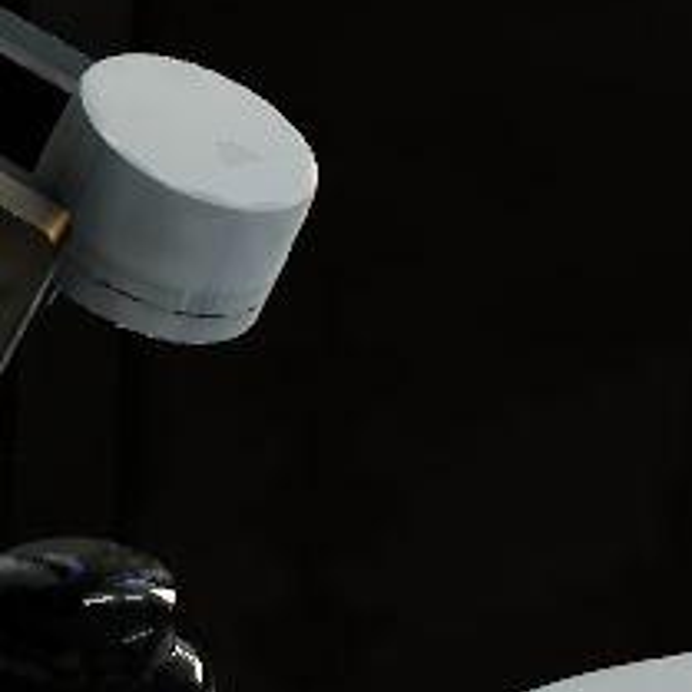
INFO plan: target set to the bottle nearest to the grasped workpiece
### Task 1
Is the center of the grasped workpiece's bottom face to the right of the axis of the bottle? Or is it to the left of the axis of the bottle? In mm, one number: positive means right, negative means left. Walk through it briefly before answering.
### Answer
Lower end at [137, 262], bottle at [77, 585]
Gap along the axis ≈ 26.1 mm
Pushed straight on, it lands at [126, 537]
Its miss has a component of 47.0 px right
Scale that way ≈ 12.07 px/mm
Offset = 47.0 / 12.07 = 3.9 mm
So: 3.9

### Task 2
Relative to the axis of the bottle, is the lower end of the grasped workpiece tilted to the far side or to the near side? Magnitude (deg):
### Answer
5° to the far side

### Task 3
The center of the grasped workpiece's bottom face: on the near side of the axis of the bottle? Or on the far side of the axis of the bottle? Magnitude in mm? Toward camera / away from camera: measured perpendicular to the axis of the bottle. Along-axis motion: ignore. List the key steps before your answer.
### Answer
Lower end at [137, 262], bottle at [77, 585]
Gap along the axis ≈ 26.1 mm
Pushed straight on, it lands at [126, 537]
Its miss has a component of 50.3 px to the far side
Scale that way ≈ 5.98 px/mm
Offset = 50.3 / 5.98 = 8.4 mm
So: 8.4 mm to the far side

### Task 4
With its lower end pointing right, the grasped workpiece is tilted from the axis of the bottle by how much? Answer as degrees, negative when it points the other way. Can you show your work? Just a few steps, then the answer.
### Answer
Lower end at [137, 262]
10 mm back along its center line: [183, 166]
If it were straight, that would be at [141, 152]
The difference has a component of 42.0 px right
At about 12.39 px/mm, that's 42.0 / 12.39 = 3.4 mm
Its rear end leans asin(3.4 / 10) = 20° that way, so its lower end points left
So: -20

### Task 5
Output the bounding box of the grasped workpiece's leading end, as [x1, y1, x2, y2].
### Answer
[15, 180, 258, 345]

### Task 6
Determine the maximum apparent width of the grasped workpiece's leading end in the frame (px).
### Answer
262

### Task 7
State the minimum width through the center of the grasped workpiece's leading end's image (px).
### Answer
131

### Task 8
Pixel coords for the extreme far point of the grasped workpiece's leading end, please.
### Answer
[143, 194]

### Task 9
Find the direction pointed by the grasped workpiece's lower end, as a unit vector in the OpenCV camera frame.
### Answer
[-0.44, 0.74, 0.50]
